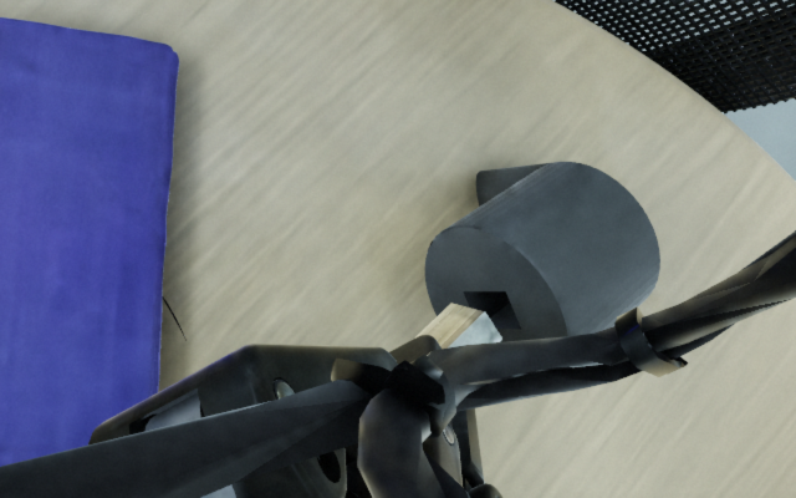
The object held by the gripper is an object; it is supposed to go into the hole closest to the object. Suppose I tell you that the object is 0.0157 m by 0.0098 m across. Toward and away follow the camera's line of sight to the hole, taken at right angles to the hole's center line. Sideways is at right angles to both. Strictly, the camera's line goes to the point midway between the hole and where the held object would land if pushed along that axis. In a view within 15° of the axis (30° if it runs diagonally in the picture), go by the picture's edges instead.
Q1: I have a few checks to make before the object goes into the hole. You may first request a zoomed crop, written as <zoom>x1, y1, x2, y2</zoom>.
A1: <zoom>420, 240, 560, 380</zoom>
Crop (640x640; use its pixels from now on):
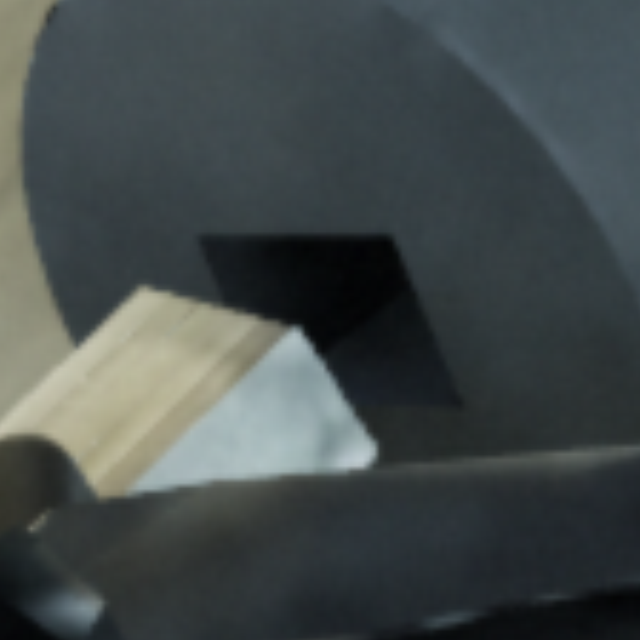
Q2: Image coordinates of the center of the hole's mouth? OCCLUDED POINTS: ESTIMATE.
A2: (327, 320)
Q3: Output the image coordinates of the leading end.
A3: (261, 364)
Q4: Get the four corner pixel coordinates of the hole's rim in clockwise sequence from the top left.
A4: (196, 236), (396, 235), (464, 408), (262, 399)
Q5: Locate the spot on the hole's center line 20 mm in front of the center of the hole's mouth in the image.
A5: (106, 489)
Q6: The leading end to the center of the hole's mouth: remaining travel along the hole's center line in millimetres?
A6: 8.3 mm
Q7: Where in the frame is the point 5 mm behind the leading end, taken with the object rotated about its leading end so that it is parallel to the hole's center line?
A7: (205, 407)
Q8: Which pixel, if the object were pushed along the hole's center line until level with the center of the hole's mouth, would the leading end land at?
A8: (351, 295)
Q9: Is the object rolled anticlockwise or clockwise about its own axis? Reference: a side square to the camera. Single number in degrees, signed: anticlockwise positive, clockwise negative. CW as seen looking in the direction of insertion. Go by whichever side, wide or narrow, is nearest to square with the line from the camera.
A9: -32
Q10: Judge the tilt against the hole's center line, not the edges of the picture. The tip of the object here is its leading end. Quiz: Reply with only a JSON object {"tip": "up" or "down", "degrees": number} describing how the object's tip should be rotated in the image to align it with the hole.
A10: {"tip": "down", "degrees": 7}
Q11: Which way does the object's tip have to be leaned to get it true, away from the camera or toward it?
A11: Away
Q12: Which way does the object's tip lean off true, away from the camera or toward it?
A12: Toward
